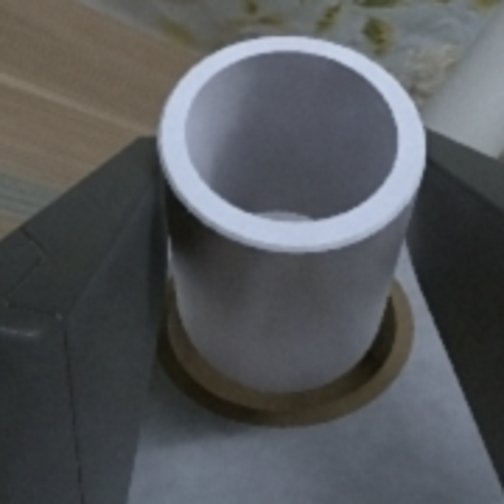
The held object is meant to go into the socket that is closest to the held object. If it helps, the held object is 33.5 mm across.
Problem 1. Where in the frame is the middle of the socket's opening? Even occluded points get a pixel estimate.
(281, 312)
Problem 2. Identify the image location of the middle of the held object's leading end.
(279, 284)
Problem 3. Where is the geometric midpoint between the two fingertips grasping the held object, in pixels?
(270, 165)
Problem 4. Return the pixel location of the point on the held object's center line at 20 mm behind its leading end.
(284, 217)
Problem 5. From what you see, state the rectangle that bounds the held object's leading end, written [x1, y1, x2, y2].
[176, 195, 383, 393]
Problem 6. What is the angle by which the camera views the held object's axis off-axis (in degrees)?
27 deg
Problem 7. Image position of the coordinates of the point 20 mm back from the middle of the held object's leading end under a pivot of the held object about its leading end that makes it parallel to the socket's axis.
(276, 179)
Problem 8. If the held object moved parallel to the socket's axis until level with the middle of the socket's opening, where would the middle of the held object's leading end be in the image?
(281, 324)
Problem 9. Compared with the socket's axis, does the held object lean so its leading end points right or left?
Left
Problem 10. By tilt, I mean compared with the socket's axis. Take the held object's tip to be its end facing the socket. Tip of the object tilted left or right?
Left
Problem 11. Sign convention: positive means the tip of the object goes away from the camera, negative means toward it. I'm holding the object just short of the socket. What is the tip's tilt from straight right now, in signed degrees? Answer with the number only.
21
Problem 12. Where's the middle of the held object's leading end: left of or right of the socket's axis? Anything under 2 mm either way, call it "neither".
neither
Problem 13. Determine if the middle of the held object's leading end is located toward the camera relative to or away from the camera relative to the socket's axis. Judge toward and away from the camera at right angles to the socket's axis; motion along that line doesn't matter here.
Toward
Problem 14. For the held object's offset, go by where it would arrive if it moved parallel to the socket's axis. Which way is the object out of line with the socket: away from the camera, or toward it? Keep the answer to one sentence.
It is out of line toward the camera.
